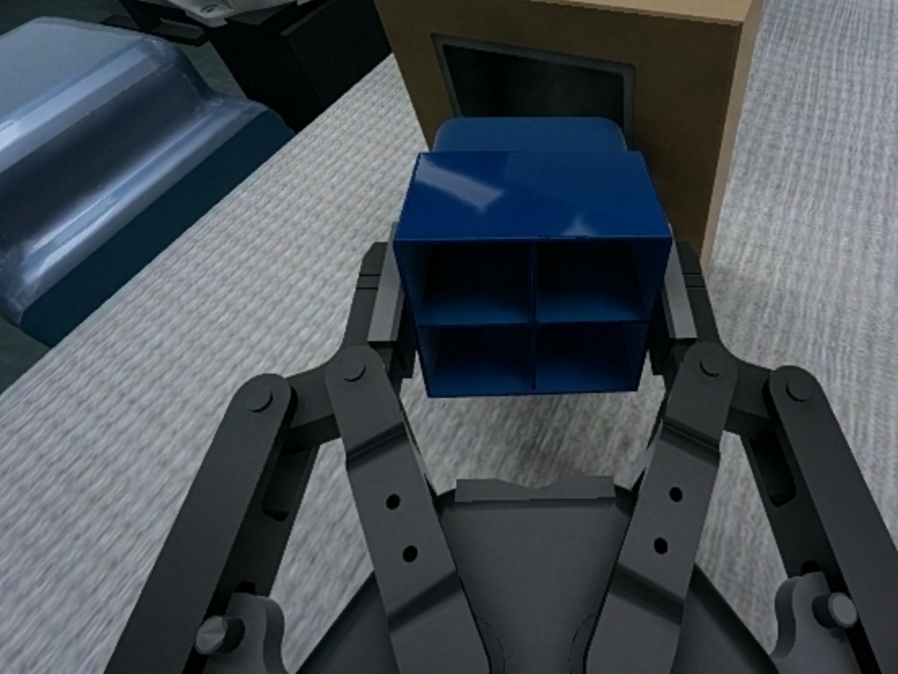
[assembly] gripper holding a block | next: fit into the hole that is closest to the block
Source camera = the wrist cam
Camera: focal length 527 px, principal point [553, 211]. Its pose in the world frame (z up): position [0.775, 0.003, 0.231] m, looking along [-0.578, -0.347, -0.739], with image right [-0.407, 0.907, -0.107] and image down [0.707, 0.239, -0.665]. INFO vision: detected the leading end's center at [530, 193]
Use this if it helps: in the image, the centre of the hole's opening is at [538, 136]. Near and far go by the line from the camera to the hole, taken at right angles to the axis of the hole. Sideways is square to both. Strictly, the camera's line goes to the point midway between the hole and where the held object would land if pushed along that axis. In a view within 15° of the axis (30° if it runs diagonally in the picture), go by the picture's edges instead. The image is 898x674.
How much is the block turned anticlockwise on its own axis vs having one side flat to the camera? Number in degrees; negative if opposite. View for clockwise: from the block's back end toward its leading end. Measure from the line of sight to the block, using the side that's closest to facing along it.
-0.9
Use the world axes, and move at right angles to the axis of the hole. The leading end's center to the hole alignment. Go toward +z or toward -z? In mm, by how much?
9.2 mm +z
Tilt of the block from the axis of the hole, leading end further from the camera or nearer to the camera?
Further
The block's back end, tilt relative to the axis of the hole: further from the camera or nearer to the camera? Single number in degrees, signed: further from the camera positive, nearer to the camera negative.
-22.8
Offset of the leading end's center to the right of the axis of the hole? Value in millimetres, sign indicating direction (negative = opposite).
+8.6
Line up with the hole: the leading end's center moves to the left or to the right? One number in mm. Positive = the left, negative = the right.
+8.6
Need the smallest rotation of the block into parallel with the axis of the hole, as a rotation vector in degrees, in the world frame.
[0, 9, -28]
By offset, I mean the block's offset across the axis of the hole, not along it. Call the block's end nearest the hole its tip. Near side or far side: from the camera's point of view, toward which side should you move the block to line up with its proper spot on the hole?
Near side
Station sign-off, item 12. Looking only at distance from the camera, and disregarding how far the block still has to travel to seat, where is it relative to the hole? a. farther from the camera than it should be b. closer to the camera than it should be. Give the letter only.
a
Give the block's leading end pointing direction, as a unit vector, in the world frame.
[-0.87, -0.46, -0.15]
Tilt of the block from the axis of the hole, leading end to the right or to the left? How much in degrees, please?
18.6 deg left
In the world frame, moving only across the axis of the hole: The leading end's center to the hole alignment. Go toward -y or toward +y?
-y
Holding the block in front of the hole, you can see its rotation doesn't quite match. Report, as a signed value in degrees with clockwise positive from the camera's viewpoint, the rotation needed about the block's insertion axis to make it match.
-5.4 degrees
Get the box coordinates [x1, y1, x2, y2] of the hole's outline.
[441, 43, 623, 217]
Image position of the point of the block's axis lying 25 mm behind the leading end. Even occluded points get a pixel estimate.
[531, 241]
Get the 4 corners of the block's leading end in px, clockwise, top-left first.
[432, 116], [625, 116], [608, 255], [451, 257]
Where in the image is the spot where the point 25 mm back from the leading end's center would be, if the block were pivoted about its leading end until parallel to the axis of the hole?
[496, 247]
